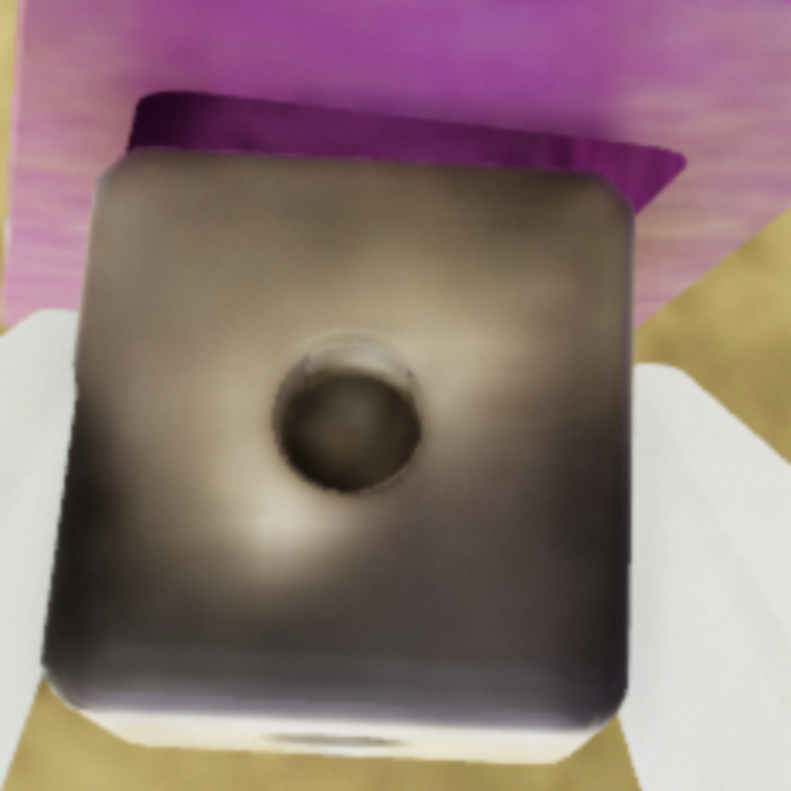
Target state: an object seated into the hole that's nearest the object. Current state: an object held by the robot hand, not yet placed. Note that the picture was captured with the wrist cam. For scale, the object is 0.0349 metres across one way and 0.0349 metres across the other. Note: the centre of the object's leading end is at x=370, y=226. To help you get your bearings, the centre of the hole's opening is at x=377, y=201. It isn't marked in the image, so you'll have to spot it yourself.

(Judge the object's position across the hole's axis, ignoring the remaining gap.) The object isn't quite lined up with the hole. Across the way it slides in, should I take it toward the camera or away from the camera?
away
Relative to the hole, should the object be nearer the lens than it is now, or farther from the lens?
Farther
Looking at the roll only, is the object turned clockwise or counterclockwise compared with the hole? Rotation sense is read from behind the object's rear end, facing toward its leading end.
Counterclockwise
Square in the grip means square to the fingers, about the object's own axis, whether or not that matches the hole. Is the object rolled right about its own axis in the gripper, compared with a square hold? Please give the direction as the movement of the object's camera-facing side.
No
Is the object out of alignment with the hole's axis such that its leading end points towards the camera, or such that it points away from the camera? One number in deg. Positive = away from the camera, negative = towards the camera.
+1
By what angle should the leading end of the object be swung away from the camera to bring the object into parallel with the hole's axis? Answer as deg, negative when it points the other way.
-1
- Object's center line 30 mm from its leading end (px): x=342, y=662
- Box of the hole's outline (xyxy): [106, 85, 702, 289]
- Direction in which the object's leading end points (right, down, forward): [0.04, -0.93, 0.37]
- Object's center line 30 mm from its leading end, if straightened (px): x=341, y=663
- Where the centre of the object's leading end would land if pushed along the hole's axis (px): x=372, y=192
